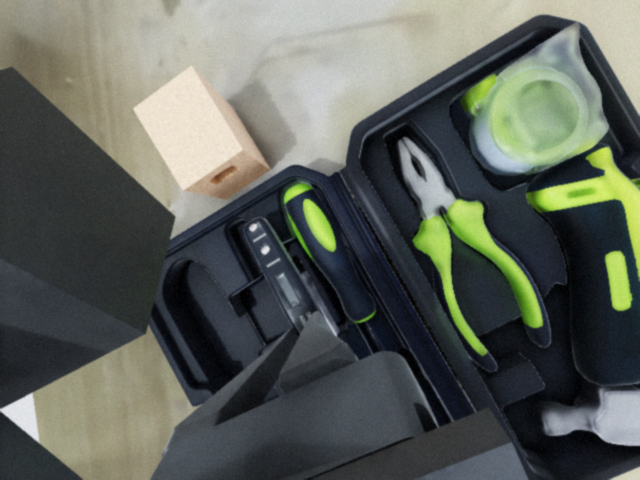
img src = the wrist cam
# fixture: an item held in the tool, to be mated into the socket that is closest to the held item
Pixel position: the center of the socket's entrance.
(224, 175)
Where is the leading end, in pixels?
(252, 221)
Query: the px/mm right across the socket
1.7
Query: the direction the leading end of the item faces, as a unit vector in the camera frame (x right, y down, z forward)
[-0.50, -0.85, 0.16]
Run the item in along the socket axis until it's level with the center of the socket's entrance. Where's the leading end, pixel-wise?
(223, 172)
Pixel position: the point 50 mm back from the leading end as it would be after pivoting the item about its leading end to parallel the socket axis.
(297, 294)
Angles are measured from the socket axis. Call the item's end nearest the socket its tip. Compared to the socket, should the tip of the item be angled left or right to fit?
Left.
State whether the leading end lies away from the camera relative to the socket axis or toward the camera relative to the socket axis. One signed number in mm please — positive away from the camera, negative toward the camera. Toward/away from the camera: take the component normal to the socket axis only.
-3.7
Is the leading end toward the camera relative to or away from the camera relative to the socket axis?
Toward
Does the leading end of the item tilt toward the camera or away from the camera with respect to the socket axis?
Away
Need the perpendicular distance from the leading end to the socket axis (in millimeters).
3.7 mm
